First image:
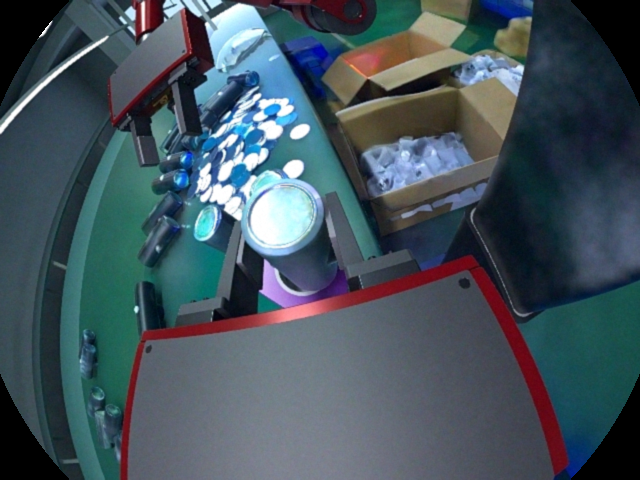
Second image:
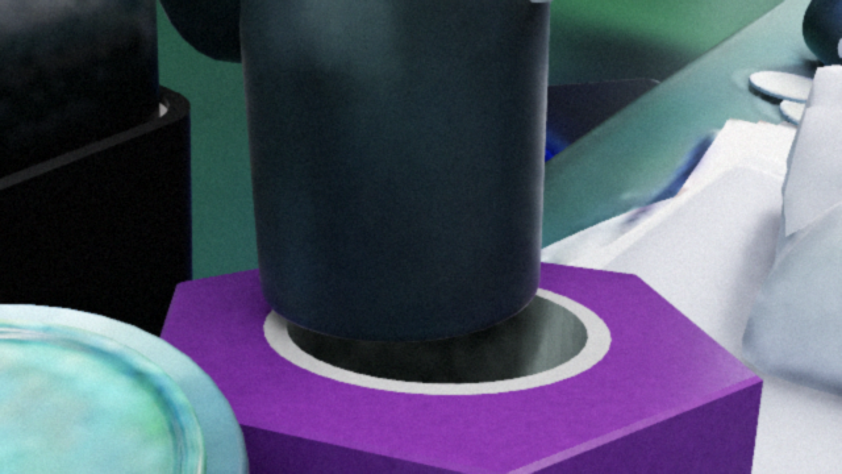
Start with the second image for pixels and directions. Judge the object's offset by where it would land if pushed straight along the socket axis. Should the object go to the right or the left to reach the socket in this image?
The right

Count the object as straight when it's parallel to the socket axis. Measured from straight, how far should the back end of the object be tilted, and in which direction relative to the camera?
7°, away from the camera

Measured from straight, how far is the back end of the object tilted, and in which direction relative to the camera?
7°, toward the camera

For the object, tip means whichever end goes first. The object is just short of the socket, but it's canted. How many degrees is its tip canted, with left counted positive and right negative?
-2°

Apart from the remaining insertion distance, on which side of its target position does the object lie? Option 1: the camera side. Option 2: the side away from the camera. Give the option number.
2

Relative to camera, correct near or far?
Near
